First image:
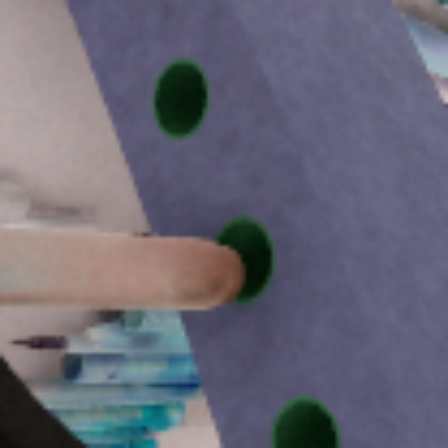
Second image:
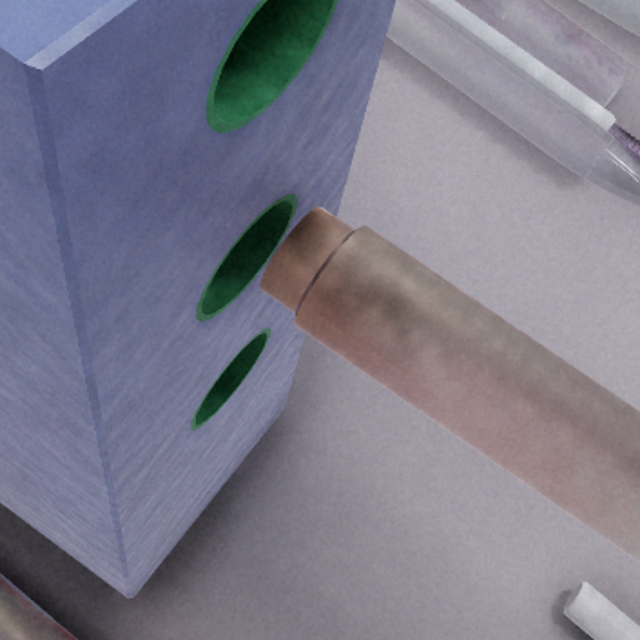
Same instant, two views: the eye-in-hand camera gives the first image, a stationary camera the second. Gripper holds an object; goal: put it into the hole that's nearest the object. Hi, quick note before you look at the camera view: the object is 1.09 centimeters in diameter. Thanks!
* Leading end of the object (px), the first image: (223, 275)
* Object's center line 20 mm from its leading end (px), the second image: (470, 370)
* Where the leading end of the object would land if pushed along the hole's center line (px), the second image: (267, 231)
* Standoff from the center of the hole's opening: 3 mm
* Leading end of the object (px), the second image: (291, 247)
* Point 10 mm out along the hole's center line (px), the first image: (199, 258)
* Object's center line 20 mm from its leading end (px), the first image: (129, 271)
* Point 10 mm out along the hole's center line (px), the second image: (336, 319)
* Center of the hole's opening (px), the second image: (248, 257)
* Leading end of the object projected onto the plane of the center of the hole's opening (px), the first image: (234, 275)
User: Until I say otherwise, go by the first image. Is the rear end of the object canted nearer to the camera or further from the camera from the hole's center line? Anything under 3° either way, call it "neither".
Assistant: neither
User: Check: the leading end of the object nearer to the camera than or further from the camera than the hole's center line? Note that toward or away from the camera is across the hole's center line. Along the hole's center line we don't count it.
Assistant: Further
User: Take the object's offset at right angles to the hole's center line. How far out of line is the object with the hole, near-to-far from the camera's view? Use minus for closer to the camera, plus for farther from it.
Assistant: +2 mm
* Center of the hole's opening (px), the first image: (242, 260)
